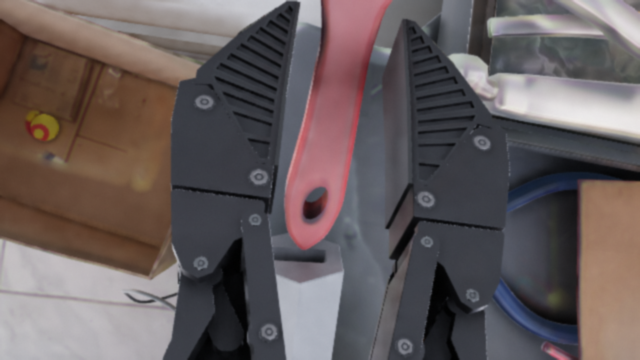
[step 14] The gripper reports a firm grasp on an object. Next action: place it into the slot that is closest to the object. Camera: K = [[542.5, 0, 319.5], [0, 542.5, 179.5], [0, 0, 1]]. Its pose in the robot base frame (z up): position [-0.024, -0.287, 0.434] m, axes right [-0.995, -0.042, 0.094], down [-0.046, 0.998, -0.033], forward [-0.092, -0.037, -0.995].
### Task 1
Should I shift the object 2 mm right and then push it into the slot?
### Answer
Not yet. That move goes the wrong way. Tilt the object's tail end 4° left and 17° away from the camera, pivoting on its leading end. Twist it 2° counterclockwise, as seen from its tail end. Shift the object 2 mm left. Then push it straight in.
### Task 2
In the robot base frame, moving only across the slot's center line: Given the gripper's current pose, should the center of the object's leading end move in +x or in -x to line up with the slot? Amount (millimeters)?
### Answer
+x, 2 mm
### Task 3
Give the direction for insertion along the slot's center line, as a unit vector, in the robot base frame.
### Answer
[0.02, 0.90, -0.44]
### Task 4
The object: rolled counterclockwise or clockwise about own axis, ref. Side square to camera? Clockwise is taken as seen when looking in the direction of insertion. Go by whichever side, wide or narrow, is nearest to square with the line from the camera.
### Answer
Counterclockwise
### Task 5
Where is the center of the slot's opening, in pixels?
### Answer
(298, 254)
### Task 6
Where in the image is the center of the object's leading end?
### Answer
(303, 243)
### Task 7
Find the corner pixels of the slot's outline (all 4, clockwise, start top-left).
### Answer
(270, 246), (325, 249), (327, 263), (270, 260)
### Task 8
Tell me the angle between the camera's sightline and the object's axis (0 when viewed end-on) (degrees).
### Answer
43°
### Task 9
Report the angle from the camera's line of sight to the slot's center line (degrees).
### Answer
58°
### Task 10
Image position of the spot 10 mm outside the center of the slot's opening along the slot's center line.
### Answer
(300, 235)
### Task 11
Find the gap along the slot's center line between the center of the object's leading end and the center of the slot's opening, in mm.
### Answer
6 mm
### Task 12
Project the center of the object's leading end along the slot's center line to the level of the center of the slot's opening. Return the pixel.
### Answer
(302, 254)
